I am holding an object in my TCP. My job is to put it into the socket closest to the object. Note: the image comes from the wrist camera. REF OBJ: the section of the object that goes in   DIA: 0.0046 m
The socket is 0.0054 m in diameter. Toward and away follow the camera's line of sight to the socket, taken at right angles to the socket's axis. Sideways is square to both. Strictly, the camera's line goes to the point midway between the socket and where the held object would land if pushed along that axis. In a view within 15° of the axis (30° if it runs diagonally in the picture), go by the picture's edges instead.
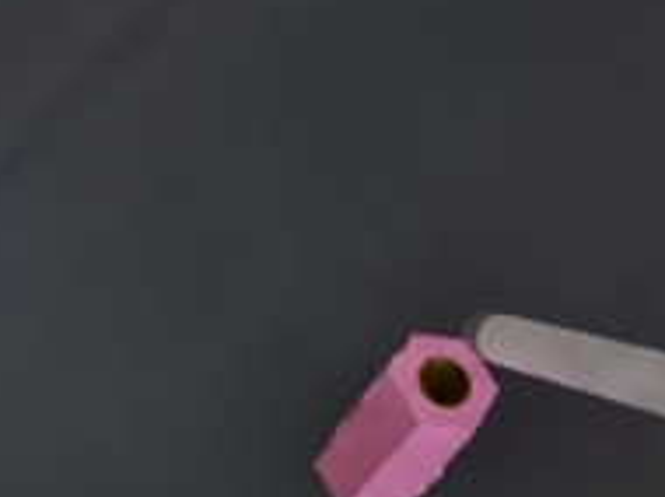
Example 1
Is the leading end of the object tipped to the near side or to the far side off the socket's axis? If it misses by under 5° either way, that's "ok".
far side
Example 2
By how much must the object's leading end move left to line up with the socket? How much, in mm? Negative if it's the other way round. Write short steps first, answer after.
Leading end at (469, 330), socket at (444, 382)
Gap along the axis ≈ 11.5 mm
Pushed straight in, it lands at (428, 378)
Its miss has a component of 14.7 px left
Scale that way ≈ 10.09 px/mm
Offset = 14.7 / 10.09 = 1.5 mm
=> -1.5
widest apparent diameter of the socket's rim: 54 px
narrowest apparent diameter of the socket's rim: 45 px
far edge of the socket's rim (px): (459, 365)
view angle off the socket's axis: 33°
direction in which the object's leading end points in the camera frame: [-0.06, 0.01, 1.00]
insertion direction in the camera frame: [-0.23, 0.48, 0.85]
